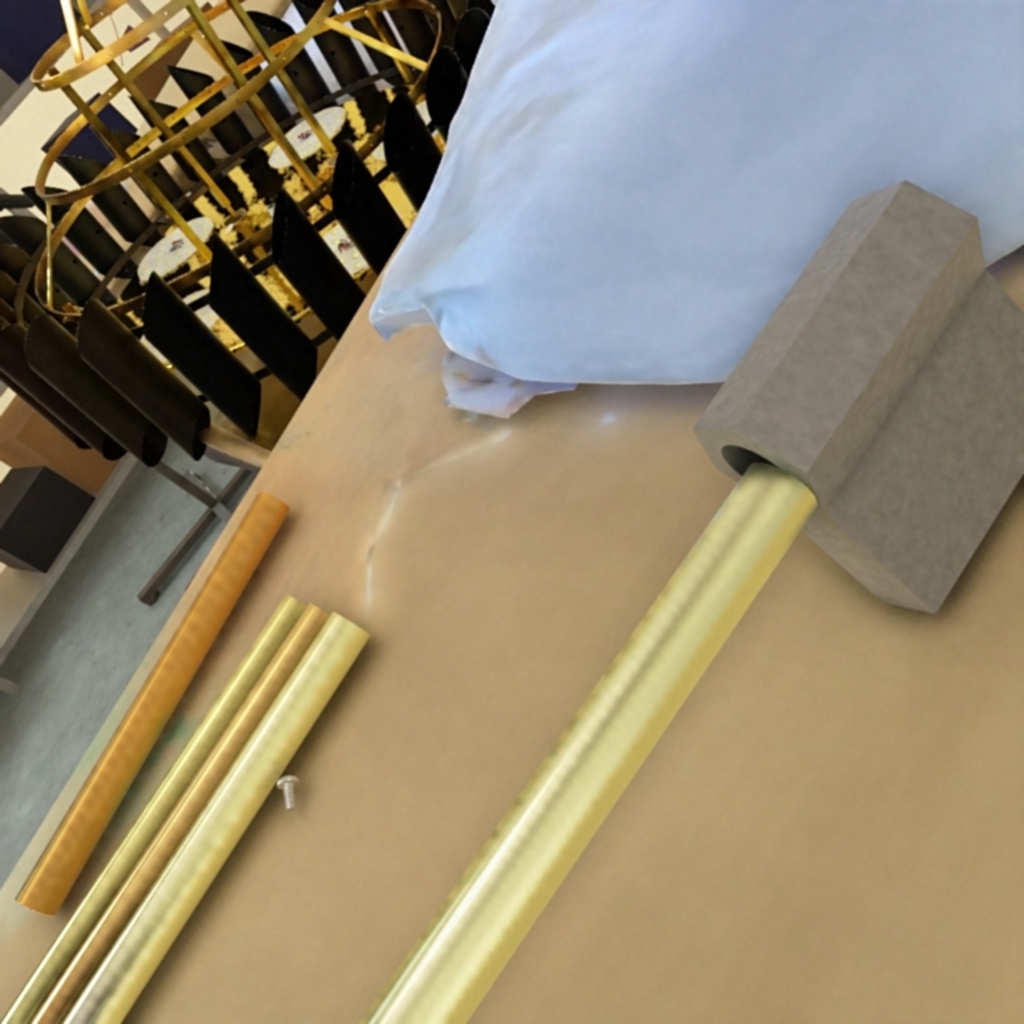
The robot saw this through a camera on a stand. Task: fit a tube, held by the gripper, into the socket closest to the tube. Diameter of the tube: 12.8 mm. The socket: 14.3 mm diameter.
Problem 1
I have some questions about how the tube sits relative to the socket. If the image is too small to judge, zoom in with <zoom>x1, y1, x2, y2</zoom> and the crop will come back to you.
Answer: <zoom>530, 380, 930, 780</zoom>
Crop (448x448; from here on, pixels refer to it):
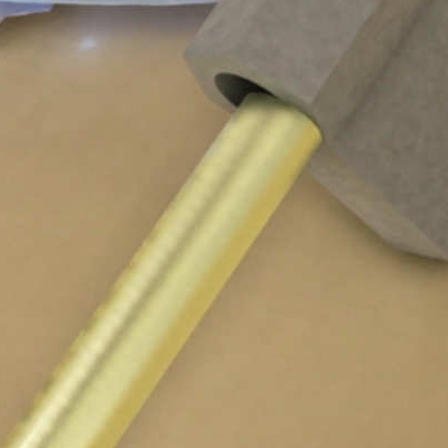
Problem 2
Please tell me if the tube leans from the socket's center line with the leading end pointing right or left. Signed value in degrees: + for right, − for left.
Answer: 1
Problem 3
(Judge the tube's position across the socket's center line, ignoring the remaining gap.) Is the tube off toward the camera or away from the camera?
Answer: toward the camera
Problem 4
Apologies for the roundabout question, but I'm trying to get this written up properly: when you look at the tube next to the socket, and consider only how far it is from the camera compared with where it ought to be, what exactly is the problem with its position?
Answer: It's too close to the camera
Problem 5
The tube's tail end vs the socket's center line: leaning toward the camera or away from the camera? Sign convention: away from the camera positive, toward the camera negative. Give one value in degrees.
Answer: -1
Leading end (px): [282, 119]
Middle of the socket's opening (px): [255, 101]
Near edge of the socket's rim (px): [263, 87]
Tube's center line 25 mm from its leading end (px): [190, 253]
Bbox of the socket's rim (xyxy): [214, 72, 297, 129]
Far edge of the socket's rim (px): [247, 114]
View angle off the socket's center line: 71°
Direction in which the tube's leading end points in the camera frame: [0.59, -0.79, 0.17]
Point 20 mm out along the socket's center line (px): [183, 207]
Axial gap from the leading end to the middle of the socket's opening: 1 mm
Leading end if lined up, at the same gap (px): [252, 105]
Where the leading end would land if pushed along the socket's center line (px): [285, 115]
